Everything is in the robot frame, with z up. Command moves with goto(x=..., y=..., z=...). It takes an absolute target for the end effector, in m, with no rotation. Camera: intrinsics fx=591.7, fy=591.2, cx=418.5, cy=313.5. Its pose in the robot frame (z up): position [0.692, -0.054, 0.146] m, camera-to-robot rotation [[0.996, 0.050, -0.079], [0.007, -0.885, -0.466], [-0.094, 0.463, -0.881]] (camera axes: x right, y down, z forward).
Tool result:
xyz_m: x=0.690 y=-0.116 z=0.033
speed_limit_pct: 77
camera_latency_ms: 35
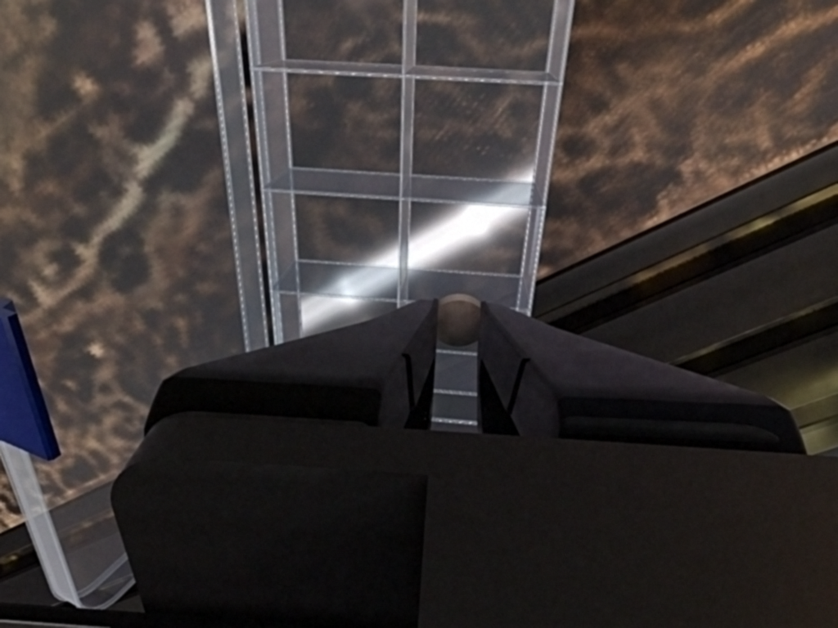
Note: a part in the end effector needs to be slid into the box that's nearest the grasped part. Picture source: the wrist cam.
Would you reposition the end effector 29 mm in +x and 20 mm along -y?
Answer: goto(x=0.719, y=-0.136, z=0.033)

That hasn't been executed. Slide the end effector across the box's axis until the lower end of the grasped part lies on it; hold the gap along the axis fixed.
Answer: goto(x=0.691, y=-0.107, z=0.033)

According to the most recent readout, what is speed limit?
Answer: 77%
